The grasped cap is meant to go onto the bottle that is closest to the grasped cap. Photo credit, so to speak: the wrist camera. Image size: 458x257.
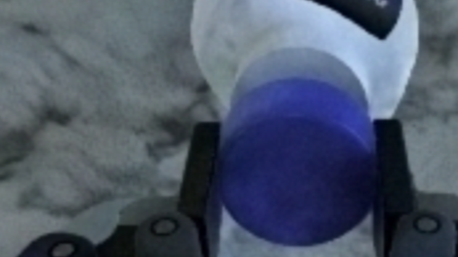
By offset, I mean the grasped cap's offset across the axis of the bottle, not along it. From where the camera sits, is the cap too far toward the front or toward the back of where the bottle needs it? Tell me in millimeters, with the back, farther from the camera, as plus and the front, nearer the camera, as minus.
+6.1 mm
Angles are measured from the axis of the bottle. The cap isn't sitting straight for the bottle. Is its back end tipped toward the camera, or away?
Away
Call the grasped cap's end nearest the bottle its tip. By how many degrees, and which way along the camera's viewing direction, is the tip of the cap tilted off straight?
5° toward the camera
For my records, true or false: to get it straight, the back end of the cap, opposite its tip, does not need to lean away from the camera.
True
